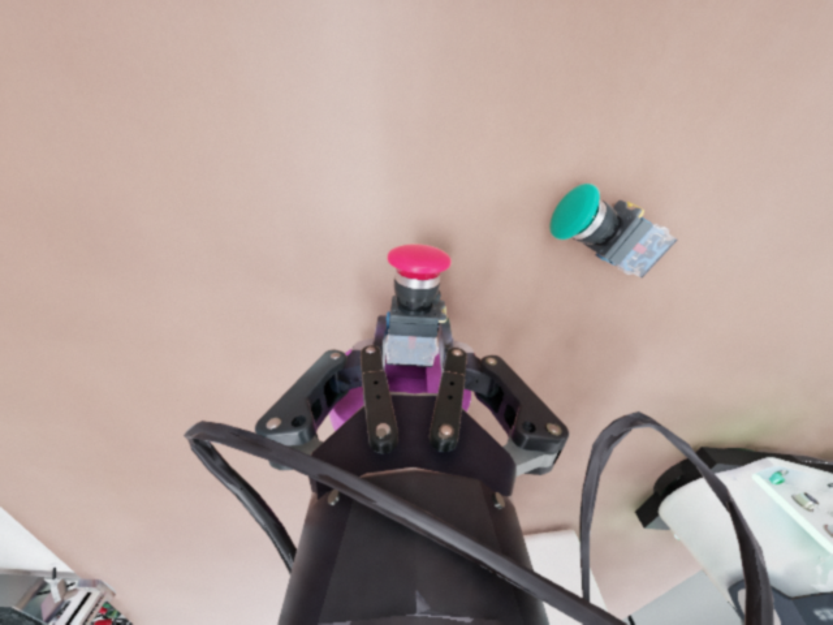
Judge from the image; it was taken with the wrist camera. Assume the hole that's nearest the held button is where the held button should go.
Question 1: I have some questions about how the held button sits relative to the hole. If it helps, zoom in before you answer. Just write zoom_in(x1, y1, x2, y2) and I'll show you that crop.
zoom_in(300, 220, 500, 420)
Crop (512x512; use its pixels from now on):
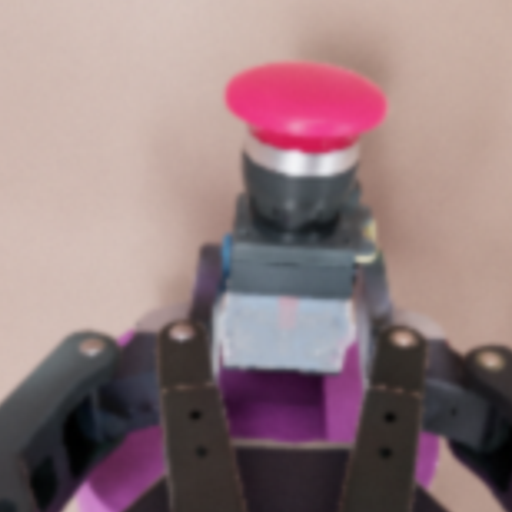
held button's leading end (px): [281, 343]
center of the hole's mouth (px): [259, 404]
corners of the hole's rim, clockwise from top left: [197, 364], [324, 374], [328, 449], [184, 439]
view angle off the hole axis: 46.3°
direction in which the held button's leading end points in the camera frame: [-0.09, 0.86, 0.51]
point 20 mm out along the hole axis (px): [264, 351]
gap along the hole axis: 15.7 mm
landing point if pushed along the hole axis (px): [276, 384]
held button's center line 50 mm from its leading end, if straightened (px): [298, 190]
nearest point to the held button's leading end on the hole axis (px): [263, 363]

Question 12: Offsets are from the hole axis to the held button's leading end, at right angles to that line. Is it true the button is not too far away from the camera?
No

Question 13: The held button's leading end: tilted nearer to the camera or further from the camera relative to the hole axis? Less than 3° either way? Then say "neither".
neither

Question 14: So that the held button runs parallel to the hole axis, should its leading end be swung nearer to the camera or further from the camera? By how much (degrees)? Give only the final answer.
further, 0.2°

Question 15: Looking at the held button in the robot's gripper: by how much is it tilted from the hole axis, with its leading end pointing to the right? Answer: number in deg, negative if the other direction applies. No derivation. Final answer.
0.5
